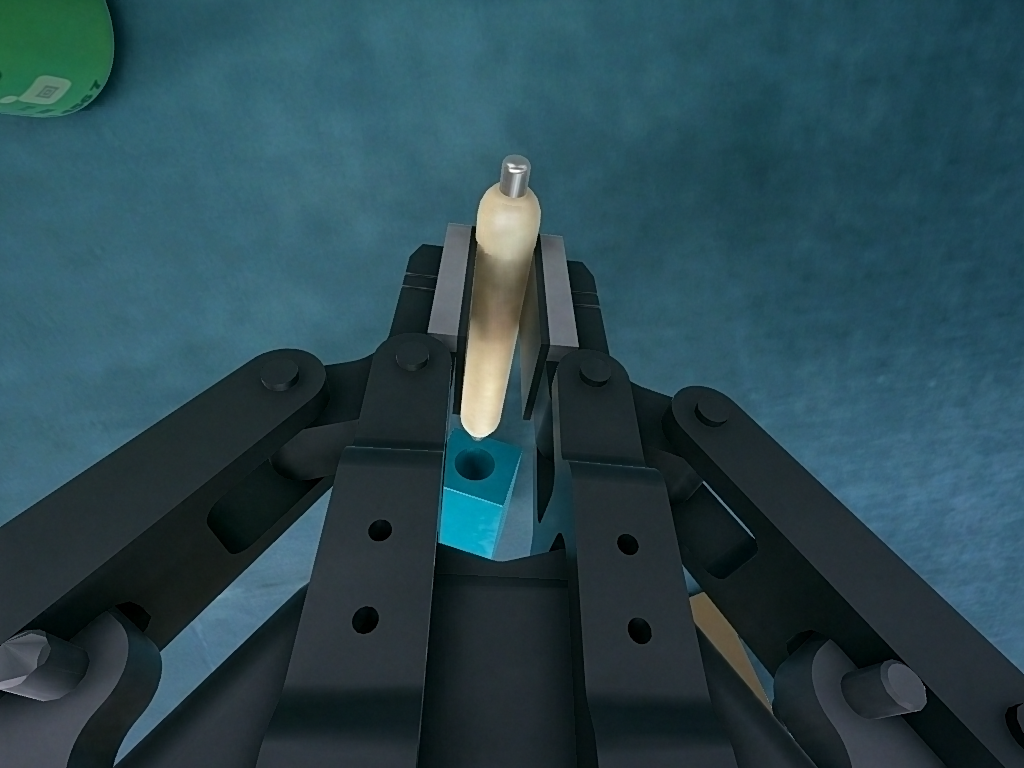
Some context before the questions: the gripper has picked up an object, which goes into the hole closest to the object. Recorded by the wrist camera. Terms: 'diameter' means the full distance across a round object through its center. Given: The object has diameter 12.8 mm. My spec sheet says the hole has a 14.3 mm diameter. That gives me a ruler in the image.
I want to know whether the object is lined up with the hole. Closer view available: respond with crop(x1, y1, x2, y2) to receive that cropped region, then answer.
crop(370, 320, 580, 530)
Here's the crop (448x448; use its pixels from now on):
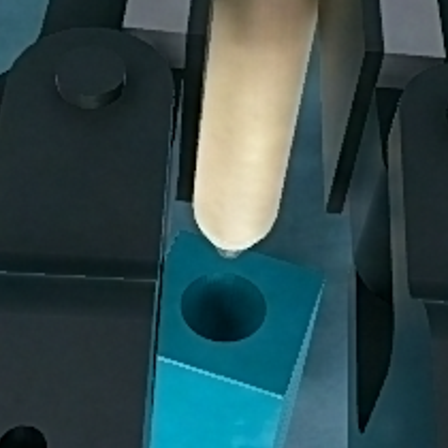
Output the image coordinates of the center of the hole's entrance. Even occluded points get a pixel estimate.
(223, 306)
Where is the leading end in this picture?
(229, 250)
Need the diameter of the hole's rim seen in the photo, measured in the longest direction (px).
86 px
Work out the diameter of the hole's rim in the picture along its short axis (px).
69 px
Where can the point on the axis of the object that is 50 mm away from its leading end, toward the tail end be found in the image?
(259, 40)
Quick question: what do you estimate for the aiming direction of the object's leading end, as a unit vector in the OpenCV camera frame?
[-0.13, 0.60, 0.79]
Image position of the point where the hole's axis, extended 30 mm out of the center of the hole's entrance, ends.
(241, 182)
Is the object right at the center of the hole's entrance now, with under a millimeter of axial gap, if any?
No
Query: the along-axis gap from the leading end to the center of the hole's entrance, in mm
12 mm
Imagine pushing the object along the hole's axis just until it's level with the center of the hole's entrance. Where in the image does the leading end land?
(222, 295)
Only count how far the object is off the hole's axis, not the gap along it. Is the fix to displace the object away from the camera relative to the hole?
No
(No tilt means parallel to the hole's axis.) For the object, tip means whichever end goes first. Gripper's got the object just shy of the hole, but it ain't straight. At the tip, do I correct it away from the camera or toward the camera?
Toward
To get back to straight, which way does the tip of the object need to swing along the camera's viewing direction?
Toward the camera
